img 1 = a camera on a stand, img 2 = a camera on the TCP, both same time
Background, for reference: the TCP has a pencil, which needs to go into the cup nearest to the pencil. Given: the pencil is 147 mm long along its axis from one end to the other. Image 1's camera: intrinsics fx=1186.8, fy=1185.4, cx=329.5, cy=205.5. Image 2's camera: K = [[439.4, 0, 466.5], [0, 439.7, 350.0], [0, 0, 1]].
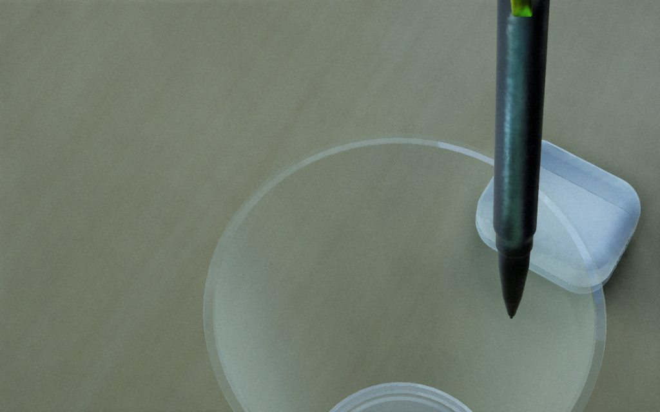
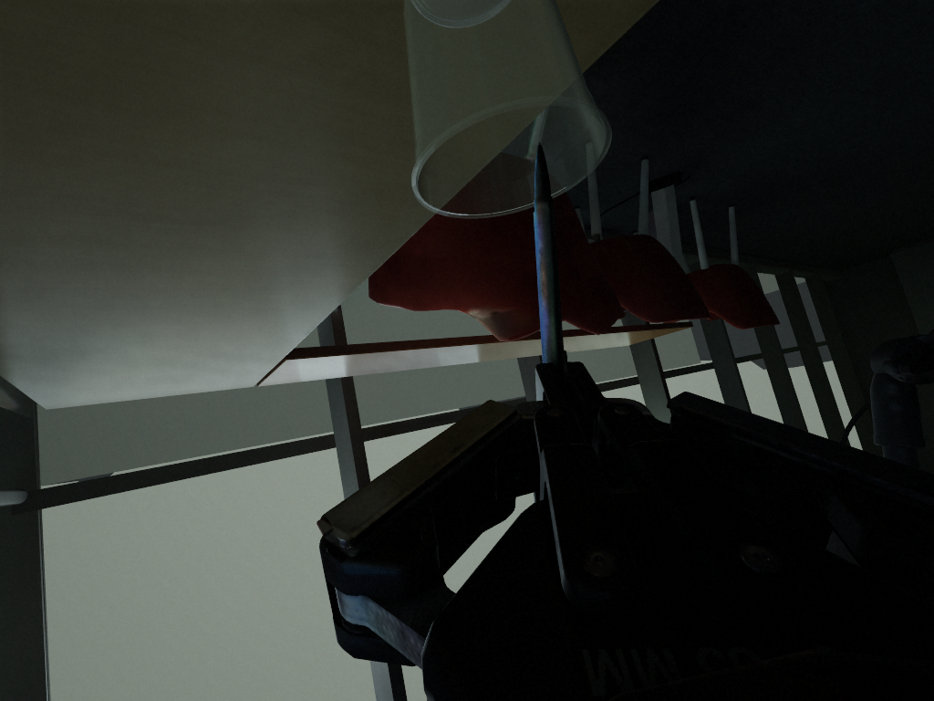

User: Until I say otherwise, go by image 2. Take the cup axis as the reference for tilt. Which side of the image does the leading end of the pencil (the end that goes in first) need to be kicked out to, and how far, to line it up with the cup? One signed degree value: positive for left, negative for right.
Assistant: 10°
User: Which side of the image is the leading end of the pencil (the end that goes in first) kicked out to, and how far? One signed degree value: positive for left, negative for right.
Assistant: -10°
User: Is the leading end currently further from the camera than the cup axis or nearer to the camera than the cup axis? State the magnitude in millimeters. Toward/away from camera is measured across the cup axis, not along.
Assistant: 19.5 mm nearer
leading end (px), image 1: (511, 317)
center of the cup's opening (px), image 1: (402, 299)
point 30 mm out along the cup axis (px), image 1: (405, 230)
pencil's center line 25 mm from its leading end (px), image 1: (512, 245)
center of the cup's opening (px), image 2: (510, 171)
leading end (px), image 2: (539, 142)
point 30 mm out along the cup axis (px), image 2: (524, 229)
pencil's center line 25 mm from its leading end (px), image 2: (542, 198)
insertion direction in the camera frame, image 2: [-0.20, -0.97, 0.15]
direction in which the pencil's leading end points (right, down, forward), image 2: [-0.04, -0.99, 0.11]
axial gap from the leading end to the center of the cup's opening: 2.4 mm
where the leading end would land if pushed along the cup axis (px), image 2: (538, 137)
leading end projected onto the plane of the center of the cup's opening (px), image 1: (510, 322)
